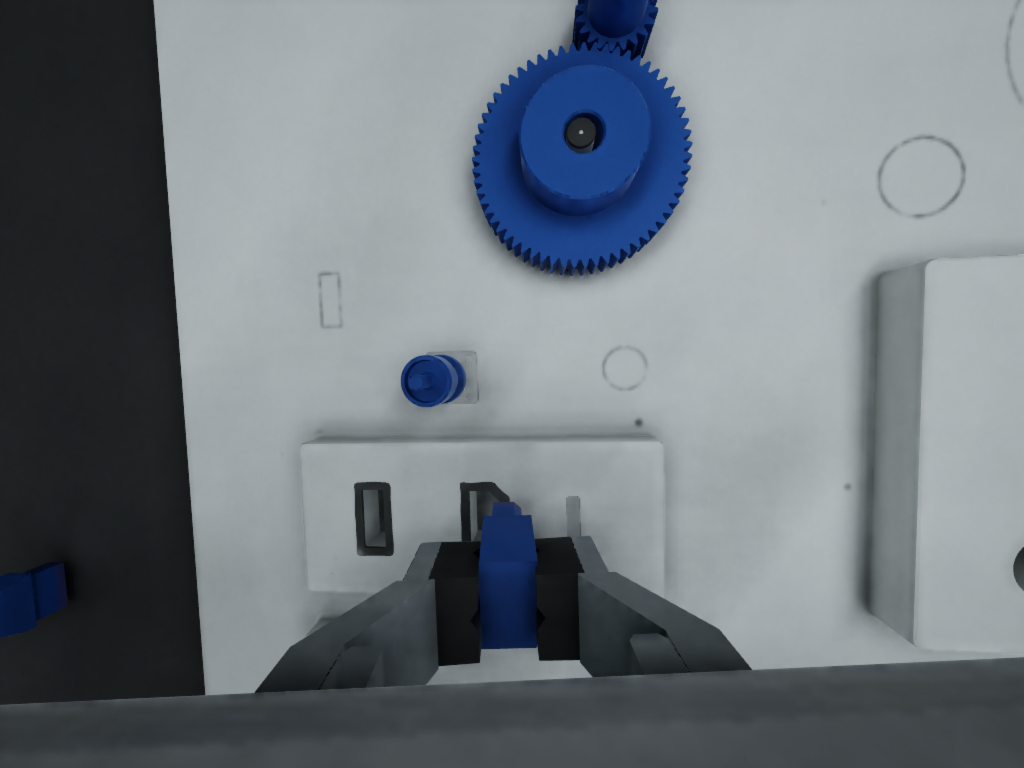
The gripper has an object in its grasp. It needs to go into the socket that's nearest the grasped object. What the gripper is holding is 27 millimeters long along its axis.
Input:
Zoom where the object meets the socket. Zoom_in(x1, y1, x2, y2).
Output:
zoom_in(430, 460, 620, 650)
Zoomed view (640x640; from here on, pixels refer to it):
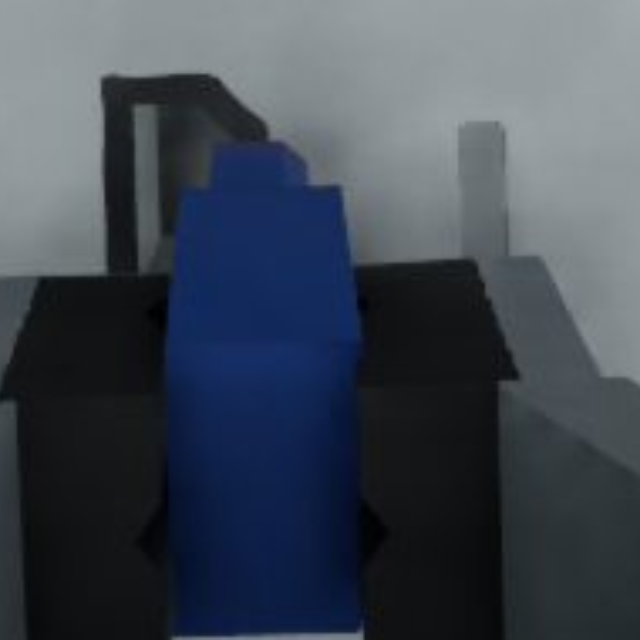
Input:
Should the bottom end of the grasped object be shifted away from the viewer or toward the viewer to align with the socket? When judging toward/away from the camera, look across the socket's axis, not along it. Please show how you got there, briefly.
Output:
Leading end at (260, 230), socket at (186, 201)
Gap along the axis ≈ 9.0 mm
Pushed straight in, it lands at (270, 184)
Its miss has a component of 42.3 px toward the viewer
Scale that way ≈ 10.35 px/mm
Offset = 42.3 / 10.35 = 4.1 mm
Answer: away
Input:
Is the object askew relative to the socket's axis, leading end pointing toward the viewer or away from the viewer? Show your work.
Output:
Leading end at (260, 230)
20 mm back along its center line: (263, 409)
If it were straight, that would be at (229, 371)
The difference has a component of 27.8 px away from the viewer
At about 14.08 px/mm, that's 27.8 / 14.08 = 2.0 mm
Its tail end leans asin(2.0 / 20) = 6° that way, so its leading end points toward the viewer
Answer: toward
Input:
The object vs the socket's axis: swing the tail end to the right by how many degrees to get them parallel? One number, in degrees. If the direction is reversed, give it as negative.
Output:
-9
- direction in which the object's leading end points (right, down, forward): [-0.02, -0.19, 0.98]
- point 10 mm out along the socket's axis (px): (166, 254)
